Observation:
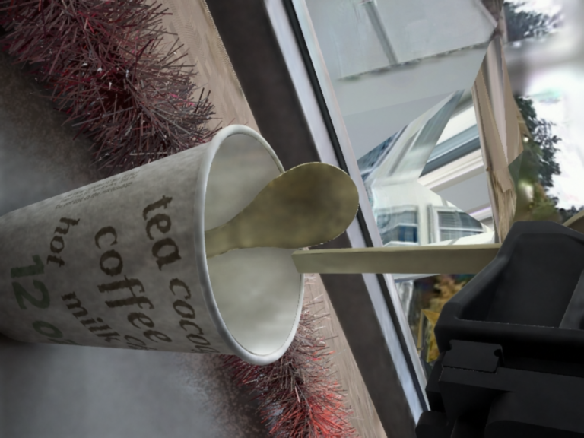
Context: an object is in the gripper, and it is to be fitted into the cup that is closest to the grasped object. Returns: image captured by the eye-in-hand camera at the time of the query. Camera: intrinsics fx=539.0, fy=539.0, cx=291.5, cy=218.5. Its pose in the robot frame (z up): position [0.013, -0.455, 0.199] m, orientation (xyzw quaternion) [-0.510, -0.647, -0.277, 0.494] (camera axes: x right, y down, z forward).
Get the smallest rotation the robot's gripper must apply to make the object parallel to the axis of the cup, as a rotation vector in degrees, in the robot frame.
[-7, -8, 0]
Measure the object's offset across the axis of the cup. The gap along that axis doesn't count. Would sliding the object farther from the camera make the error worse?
Yes
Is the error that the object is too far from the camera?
Yes
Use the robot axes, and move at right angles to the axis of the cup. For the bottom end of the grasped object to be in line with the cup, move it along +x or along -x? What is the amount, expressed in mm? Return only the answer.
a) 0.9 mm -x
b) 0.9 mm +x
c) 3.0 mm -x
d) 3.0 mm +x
c
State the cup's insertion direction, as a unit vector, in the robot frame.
[0.00, 0.00, -1.00]
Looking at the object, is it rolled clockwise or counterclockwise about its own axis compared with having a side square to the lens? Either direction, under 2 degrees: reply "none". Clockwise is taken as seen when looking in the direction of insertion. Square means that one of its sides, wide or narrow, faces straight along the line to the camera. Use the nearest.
counterclockwise
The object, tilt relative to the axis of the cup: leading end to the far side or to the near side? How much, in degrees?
far side, 9.6 degrees
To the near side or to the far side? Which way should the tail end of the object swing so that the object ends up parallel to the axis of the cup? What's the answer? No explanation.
far side
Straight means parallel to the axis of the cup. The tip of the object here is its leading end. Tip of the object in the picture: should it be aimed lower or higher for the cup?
lower
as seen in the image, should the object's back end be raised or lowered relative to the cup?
it should be raised.
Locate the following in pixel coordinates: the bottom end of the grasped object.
(296,262)
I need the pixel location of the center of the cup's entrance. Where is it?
(260,241)
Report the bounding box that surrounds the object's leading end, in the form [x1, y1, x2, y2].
[290, 250, 301, 273]
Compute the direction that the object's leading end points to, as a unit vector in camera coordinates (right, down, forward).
[-0.86, 0.06, 0.51]
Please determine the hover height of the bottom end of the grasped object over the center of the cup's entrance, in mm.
5.5 mm
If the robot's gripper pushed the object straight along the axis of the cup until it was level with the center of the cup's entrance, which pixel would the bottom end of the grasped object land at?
(283,263)
